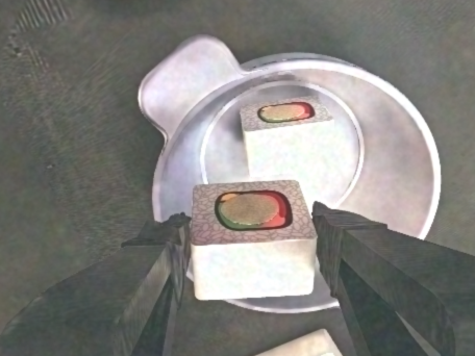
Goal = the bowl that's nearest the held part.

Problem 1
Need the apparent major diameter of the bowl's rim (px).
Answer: 276 px
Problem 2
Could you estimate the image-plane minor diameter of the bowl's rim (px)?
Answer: 236 px
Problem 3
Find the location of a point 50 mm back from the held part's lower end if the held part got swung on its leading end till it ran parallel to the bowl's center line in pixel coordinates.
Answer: (249, 285)
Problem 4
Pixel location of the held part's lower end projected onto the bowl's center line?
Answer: (297, 208)
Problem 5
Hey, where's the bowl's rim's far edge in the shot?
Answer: (315, 307)
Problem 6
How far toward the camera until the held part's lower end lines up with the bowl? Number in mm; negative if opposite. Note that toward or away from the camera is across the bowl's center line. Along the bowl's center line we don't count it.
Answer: -7
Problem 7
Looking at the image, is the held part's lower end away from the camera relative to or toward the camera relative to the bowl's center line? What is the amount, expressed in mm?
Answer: Toward, 7 mm
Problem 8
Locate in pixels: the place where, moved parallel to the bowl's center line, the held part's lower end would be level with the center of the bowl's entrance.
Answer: (240, 202)
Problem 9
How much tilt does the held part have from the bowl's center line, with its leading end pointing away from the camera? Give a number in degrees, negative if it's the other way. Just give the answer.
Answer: -1.2
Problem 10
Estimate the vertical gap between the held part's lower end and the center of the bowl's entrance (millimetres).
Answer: 2 mm
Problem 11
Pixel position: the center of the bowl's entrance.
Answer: (297, 206)
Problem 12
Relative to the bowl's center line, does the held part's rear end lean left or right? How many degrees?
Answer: Right, 1.0 degrees
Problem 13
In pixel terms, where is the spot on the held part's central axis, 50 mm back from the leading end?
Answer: (252, 287)
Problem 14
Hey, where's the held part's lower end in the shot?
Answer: (240, 204)
